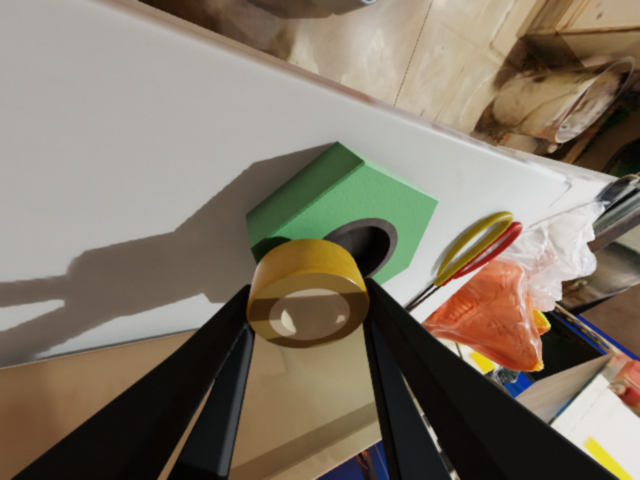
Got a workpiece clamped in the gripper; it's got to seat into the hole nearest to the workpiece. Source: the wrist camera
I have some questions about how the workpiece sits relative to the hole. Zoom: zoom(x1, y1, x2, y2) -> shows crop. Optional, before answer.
zoom(60, 70, 450, 460)
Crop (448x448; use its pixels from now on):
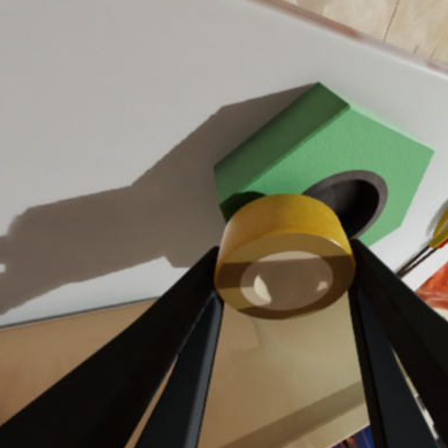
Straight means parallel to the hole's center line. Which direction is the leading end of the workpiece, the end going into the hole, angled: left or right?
right
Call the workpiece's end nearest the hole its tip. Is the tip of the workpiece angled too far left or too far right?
Too far right
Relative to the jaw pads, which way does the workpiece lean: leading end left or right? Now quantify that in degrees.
left, 5 degrees
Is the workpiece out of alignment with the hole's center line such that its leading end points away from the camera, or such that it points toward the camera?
away
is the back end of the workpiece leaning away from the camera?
no
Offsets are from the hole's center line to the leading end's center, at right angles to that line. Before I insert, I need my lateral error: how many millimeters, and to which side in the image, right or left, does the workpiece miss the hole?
23 mm, left
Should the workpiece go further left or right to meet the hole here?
right
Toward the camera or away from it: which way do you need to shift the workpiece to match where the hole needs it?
Away
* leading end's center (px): (284, 240)
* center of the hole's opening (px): (335, 219)
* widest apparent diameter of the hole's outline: 100 px
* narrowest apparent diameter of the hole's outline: 57 px
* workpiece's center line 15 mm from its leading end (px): (286, 274)
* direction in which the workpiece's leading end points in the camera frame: [-0.11, -0.55, 0.83]
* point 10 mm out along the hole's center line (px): (346, 236)
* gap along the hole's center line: 9 mm
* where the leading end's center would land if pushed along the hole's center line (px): (277, 223)
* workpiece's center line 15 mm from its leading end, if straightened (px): (297, 276)
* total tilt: 17 degrees
